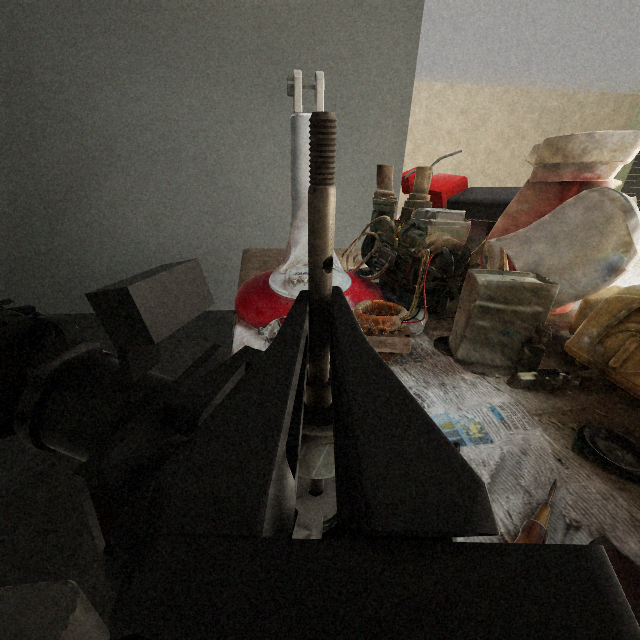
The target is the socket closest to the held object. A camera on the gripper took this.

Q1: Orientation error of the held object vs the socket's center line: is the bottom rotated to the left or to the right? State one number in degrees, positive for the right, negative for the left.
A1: 0
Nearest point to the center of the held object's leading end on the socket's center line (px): [316, 484]
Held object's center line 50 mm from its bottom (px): [317, 422]
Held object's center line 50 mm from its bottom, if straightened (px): [318, 417]
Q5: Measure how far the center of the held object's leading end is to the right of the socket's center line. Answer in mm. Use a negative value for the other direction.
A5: 0.4
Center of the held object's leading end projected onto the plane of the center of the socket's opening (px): [316, 490]
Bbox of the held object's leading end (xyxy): [309, 478, 323, 492]
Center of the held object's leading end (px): [316, 485]
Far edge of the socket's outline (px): [316, 482]
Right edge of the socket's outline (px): [323, 489]
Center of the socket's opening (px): [315, 489]
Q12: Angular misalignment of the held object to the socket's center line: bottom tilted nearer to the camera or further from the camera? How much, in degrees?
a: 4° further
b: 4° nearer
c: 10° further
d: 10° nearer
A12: a
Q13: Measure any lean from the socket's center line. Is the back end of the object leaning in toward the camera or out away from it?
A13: toward
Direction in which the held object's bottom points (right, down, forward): [-0.02, 0.87, 0.50]
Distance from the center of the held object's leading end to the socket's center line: 0.7 mm
